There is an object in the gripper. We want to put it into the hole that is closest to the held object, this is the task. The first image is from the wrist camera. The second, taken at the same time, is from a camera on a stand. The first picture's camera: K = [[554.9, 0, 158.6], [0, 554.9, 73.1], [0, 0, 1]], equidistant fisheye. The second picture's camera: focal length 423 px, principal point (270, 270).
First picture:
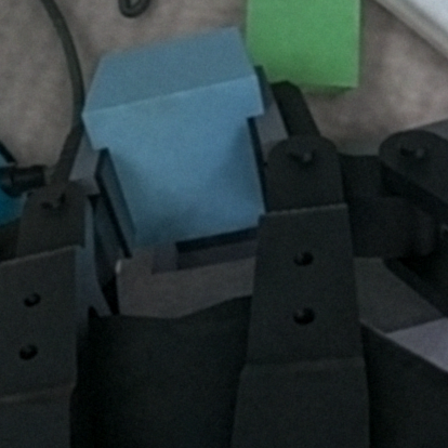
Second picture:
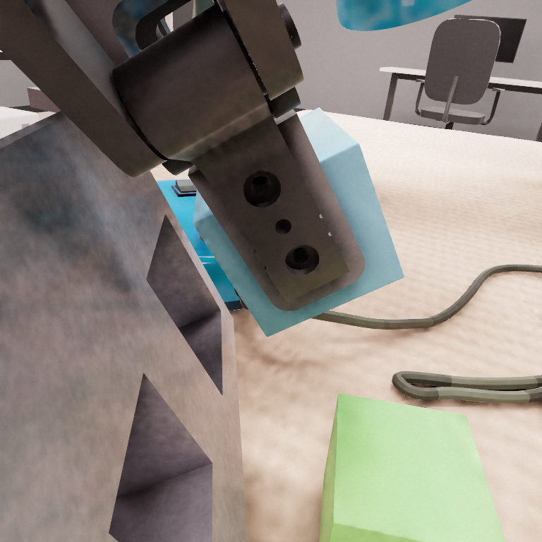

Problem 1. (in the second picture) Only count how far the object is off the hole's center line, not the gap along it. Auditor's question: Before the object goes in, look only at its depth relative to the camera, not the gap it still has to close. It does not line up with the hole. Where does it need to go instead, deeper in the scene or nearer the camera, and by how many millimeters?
Deeper in the scene, 1.4 mm
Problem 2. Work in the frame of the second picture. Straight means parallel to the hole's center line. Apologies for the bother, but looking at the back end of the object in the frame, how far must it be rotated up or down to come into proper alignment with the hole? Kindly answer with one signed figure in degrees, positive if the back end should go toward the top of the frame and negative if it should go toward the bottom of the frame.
-3°
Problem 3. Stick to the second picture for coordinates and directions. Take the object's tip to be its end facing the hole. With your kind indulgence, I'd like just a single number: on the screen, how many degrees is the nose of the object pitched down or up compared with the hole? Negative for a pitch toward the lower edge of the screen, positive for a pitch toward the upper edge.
-3°
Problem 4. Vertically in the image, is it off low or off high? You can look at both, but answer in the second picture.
High
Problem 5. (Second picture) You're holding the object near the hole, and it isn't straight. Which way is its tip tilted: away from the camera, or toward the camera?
away
